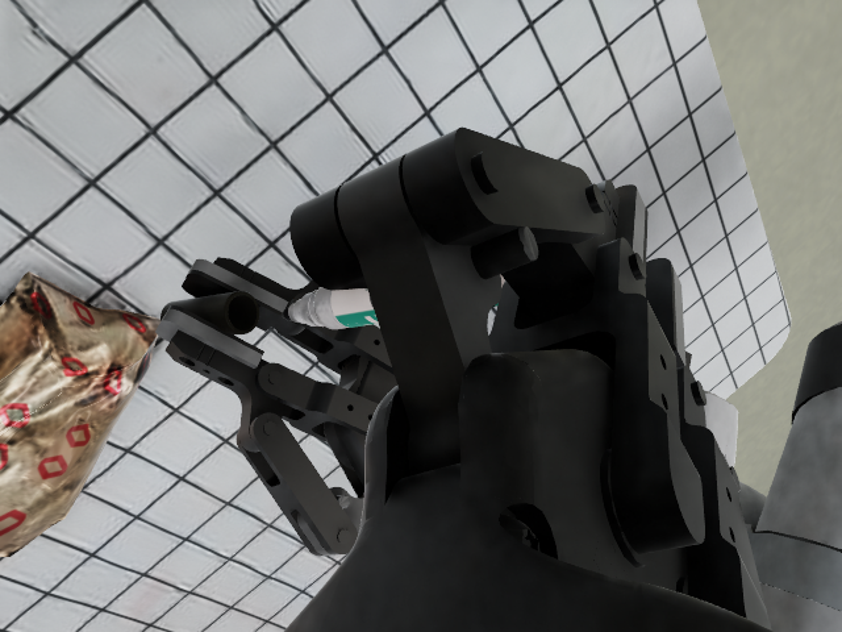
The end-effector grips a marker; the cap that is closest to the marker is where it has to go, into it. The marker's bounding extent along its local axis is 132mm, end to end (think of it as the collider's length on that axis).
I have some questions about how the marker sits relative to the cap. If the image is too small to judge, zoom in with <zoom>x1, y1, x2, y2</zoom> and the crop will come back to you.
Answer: <zoom>210, 240, 360, 390</zoom>
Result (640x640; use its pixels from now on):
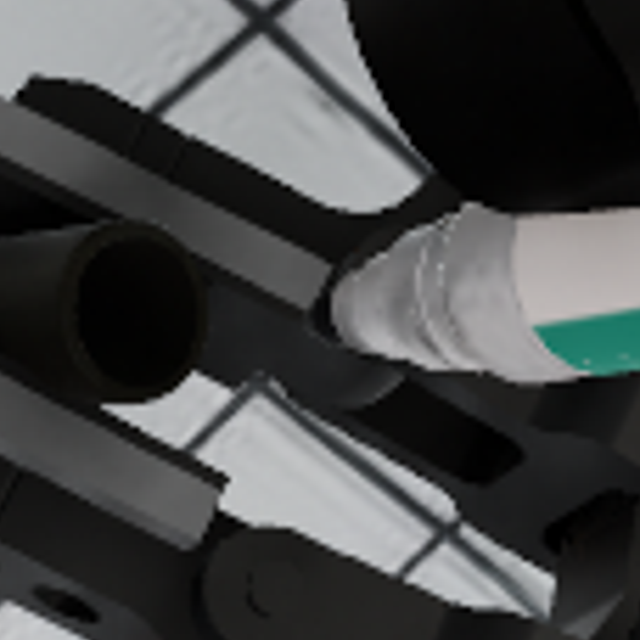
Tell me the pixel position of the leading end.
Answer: (306, 321)
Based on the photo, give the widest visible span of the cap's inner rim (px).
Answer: 151
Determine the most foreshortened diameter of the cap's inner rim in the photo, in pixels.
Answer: 121
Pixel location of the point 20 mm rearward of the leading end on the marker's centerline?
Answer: (455, 294)
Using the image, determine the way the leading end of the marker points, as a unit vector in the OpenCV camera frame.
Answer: [-0.71, 0.11, 0.70]
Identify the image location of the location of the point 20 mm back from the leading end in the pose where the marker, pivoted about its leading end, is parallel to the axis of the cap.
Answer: (473, 308)
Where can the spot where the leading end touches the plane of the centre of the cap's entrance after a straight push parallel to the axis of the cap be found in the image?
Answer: (168, 332)
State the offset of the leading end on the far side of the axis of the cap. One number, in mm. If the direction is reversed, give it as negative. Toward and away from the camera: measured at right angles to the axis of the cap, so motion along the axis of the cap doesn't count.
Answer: 3
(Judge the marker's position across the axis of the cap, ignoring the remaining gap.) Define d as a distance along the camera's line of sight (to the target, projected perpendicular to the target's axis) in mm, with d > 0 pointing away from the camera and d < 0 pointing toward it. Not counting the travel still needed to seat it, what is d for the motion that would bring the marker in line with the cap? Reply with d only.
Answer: -3
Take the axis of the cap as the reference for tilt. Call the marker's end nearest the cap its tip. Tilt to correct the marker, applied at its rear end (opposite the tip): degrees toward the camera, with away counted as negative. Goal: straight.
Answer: -5°
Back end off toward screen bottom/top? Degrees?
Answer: Toward screen top, 3°
